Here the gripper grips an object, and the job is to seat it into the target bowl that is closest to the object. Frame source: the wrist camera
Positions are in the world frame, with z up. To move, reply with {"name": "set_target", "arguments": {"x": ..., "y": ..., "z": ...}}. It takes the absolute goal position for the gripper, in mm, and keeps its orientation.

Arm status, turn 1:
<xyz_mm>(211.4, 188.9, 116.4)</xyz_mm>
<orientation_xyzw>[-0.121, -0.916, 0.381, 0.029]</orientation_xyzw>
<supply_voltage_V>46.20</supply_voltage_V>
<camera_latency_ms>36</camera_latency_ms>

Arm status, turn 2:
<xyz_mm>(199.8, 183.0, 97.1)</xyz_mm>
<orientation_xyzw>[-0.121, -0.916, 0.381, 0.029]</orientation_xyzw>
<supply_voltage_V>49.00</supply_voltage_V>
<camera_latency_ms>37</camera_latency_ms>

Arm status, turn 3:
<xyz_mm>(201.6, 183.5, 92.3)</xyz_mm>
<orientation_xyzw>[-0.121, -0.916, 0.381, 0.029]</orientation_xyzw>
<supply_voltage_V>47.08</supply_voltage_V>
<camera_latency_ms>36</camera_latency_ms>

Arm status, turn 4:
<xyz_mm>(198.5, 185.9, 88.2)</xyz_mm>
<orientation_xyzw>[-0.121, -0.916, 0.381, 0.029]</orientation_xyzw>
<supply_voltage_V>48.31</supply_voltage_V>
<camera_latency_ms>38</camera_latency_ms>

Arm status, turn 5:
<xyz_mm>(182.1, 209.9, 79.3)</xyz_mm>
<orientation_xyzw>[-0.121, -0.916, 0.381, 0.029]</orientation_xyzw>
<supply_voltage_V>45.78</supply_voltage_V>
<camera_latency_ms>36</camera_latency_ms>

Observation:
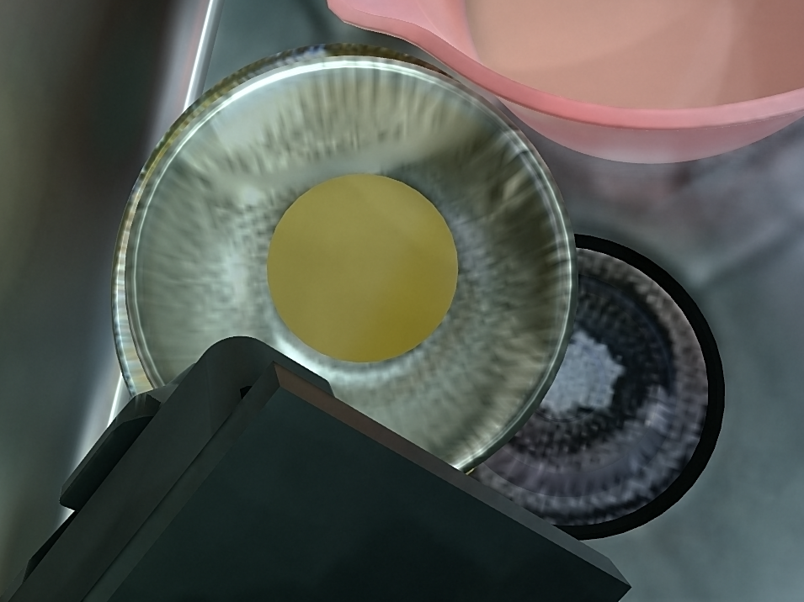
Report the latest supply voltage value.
45.78 V

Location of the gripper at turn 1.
(211.4, 188.9, 116.4)

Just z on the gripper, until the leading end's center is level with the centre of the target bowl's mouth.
{"name": "set_target", "arguments": {"x": 182.1, "y": 209.9, "z": 66.7}}

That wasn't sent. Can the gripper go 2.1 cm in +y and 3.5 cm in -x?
{"name": "set_target", "arguments": {"x": 147.1, "y": 230.9, "z": 79.3}}
